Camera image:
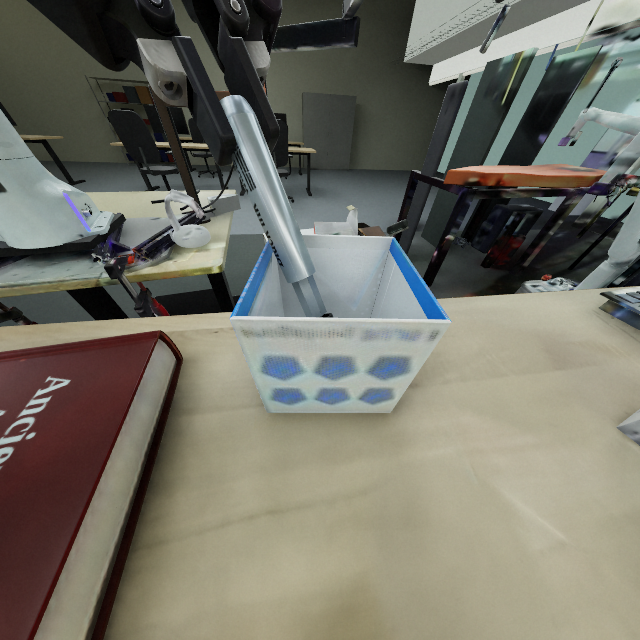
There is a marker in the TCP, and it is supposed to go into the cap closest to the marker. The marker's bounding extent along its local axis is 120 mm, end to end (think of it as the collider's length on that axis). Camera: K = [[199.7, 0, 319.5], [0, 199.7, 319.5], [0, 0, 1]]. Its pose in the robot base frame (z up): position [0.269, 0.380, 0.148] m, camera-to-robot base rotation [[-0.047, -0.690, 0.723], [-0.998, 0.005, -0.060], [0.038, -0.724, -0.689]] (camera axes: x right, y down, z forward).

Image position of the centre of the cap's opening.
(317,318)
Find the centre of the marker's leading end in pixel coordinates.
(316,314)
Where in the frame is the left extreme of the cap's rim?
(306,323)
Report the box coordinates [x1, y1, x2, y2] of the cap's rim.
[306, 314, 329, 323]
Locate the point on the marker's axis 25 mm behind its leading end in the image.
(303,282)
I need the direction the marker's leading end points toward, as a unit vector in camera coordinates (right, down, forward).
[0.35, 0.85, 0.39]
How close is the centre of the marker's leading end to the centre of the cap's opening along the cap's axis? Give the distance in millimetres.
3 mm
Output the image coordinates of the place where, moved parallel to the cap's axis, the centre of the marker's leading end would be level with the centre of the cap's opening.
(317,318)
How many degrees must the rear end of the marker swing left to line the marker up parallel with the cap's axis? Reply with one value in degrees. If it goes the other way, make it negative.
-1
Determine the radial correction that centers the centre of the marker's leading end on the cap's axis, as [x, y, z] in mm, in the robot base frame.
[-2.3, 0.1, 1.4]
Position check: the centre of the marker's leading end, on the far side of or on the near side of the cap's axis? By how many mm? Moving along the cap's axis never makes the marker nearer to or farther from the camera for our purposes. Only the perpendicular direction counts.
Hard to tell from this view: probably between 2 mm to the near side and 14 mm to the far side. A closer look or another angle would help.
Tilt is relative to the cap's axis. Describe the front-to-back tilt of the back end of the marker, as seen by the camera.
Leaning toward the camera
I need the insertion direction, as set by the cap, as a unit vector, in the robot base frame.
[-0.50, -0.36, -0.79]
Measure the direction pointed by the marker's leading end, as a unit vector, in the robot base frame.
[-0.33, -0.37, -0.87]
